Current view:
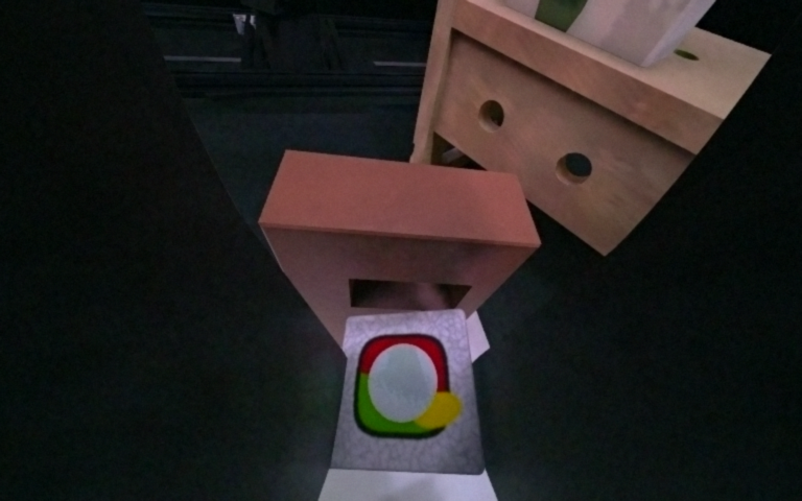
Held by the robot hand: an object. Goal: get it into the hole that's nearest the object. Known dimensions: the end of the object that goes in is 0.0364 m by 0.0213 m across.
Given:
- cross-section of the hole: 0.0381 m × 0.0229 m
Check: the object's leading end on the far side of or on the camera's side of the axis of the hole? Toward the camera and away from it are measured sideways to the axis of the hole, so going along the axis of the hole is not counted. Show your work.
Leading end at (409, 323), hole at (406, 297)
Gap along the axis ≈ 7.9 mm
Pushed straight in, it lands at (408, 301)
Its miss has a component of 4.1 px away from the camera
Scale that way ≈ 1.16 px/mm
Offset = 4.1 / 1.16 = 3.5 mm
Answer: Far side
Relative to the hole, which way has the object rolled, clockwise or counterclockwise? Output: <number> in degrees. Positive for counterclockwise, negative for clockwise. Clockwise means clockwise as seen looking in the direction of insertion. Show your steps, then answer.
Across its leading end, its midline runs from (357, 326) to (464, 320)
Matched to the hole, that would run from (354, 320) to (461, 326)
So it's rolled about 19° counterclockwise
Answer: 19
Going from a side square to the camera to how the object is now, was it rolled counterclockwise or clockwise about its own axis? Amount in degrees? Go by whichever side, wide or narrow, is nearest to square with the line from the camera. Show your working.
Across its leading end, its midline runs from (357, 326) to (464, 320)
Square to the camera, that would run from (355, 323) to (463, 323)
So it's rolled about 10° counterclockwise
Answer: 10 degrees counterclockwise
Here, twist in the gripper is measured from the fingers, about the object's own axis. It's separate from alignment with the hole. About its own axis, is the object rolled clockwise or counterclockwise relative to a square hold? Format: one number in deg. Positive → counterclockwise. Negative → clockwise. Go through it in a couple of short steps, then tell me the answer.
Across its leading end, its midline runs from (357, 326) to (464, 320)
Square in the fingers, that would run from (354, 322) to (463, 324)
So it's rolled about 13° counterclockwise
Answer: 13
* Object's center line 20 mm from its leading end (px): (409, 391)
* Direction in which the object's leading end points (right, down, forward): [0.01, -0.83, 0.56]
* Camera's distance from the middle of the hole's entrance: 9.1 cm
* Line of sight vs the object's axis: 71 degrees
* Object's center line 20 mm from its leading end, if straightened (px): (410, 391)
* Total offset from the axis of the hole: 3.6 mm
